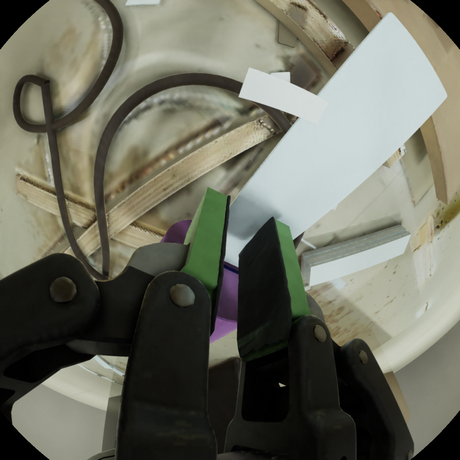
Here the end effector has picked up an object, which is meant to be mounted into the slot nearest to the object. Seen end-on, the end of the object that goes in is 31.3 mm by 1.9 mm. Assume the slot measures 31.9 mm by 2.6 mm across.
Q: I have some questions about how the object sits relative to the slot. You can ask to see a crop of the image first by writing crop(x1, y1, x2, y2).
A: crop(180, 60, 450, 330)
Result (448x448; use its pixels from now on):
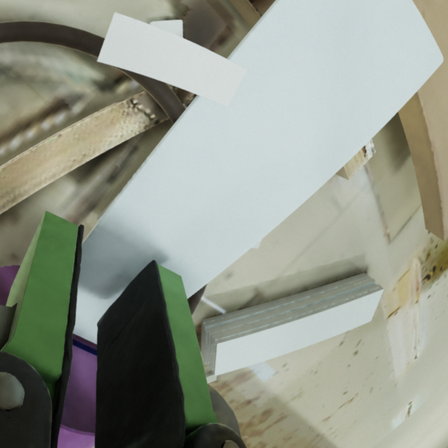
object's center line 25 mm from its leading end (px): [118, 288]
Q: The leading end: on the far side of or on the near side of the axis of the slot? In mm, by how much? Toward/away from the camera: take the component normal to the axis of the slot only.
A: far side, 2.1 mm
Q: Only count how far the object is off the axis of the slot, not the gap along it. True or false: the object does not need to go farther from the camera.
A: True
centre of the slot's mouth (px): [68, 339]
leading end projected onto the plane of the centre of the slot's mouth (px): [70, 336]
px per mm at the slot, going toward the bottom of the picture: 3.2
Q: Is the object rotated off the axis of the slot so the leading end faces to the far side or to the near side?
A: far side
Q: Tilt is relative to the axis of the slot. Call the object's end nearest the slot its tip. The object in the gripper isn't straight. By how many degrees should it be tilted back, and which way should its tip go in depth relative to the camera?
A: 17°, tip toward the camera
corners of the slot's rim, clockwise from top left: [25, 315], [105, 354], [106, 360], [24, 321]
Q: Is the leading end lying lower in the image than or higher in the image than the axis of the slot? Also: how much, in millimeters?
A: higher, 0.3 mm
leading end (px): [74, 332]
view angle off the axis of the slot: 56 degrees
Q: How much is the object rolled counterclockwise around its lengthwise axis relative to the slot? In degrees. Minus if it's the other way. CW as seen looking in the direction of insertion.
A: -7
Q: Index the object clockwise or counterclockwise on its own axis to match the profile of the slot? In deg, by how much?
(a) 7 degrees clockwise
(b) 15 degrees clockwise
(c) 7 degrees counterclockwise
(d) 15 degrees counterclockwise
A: c
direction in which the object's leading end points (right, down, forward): [-0.48, 0.56, 0.67]
